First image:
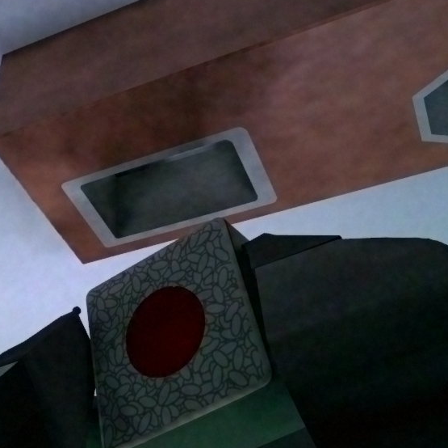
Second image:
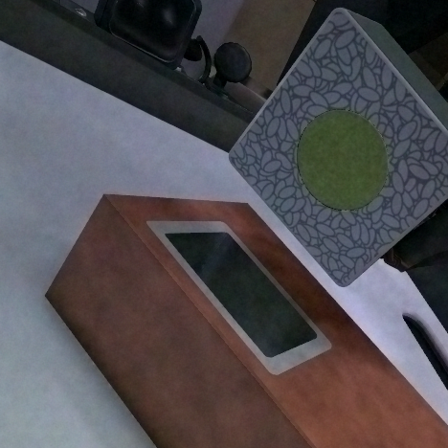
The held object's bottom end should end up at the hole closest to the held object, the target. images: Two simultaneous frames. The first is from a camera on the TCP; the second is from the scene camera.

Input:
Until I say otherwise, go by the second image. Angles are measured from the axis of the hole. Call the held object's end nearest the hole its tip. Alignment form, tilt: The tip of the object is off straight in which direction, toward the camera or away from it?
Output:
The tip is off straight by 8° away from the camera.
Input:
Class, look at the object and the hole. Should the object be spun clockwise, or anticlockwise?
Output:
clockwise
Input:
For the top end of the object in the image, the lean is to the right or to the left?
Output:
right
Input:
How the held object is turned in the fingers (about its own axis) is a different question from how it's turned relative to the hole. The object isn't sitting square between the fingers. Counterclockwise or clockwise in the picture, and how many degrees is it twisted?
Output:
Counterclockwise, 11°
